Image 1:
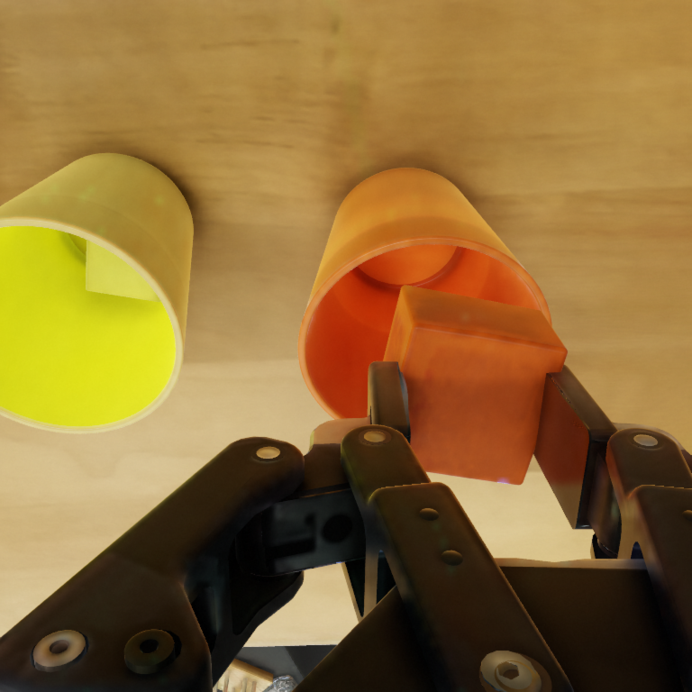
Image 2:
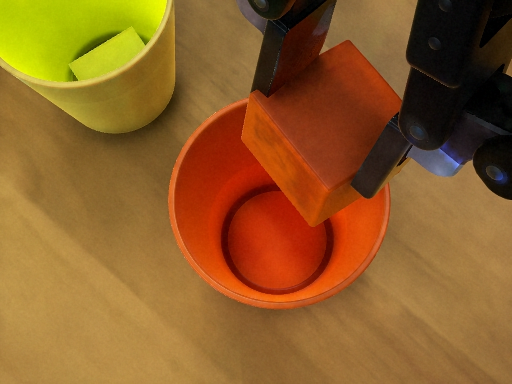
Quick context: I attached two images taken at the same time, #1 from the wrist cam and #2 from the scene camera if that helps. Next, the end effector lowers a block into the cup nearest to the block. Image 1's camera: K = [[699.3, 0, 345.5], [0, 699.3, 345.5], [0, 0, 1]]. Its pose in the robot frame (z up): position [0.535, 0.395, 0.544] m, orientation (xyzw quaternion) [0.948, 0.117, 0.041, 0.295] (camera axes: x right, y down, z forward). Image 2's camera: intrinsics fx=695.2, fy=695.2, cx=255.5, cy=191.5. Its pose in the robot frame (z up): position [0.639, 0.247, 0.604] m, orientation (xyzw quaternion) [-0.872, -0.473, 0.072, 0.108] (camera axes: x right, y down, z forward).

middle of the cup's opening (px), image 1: (424, 351)
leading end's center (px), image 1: (454, 360)
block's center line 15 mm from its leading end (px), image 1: (463, 384)
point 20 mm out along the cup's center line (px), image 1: (431, 392)
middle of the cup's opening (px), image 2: (279, 196)
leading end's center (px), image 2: (320, 155)
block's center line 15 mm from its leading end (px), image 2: (330, 132)
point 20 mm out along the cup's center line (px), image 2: (279, 181)
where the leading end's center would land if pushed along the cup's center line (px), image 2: (315, 176)
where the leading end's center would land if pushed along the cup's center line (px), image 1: (443, 312)

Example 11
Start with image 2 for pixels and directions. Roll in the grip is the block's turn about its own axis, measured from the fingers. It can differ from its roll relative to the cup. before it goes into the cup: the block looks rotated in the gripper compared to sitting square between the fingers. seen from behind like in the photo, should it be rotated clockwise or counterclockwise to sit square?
counterclockwise

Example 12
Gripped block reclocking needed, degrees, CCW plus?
+10.4°

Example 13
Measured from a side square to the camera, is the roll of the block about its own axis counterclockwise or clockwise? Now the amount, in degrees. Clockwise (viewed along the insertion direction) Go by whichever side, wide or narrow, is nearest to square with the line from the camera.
30.6 degrees clockwise

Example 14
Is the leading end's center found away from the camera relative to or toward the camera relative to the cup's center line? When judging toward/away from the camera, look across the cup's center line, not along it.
away

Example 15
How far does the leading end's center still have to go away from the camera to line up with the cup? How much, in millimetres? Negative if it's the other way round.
-9.0

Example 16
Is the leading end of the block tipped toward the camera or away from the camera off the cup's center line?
toward

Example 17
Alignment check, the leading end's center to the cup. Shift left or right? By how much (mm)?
11.7 mm left

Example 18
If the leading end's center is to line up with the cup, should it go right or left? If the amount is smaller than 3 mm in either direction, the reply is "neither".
left

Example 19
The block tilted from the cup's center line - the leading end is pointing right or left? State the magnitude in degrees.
6.6 degrees left

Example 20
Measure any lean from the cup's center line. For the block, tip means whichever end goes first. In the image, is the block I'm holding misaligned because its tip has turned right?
No

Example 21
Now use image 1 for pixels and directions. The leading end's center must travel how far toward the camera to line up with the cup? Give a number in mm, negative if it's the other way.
-12.6

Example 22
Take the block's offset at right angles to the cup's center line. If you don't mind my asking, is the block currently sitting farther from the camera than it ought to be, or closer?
closer

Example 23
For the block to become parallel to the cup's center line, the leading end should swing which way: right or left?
right

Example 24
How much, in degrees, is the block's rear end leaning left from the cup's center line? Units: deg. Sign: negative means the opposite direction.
-2.3
